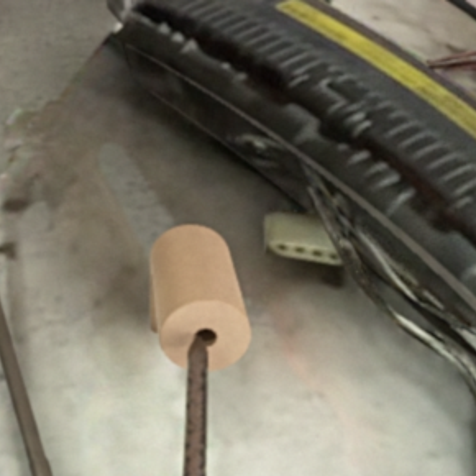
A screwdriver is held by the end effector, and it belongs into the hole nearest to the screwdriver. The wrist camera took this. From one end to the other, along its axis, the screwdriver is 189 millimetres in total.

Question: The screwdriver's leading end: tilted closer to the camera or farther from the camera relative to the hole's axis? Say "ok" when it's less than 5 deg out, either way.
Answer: ok

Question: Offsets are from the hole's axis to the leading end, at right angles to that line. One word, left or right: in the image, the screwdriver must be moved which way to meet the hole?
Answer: right
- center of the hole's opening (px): x=205, y=337
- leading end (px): x=198, y=338
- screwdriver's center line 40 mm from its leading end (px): x=195, y=444
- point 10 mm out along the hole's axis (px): x=209, y=360
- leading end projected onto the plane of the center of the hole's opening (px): x=197, y=336
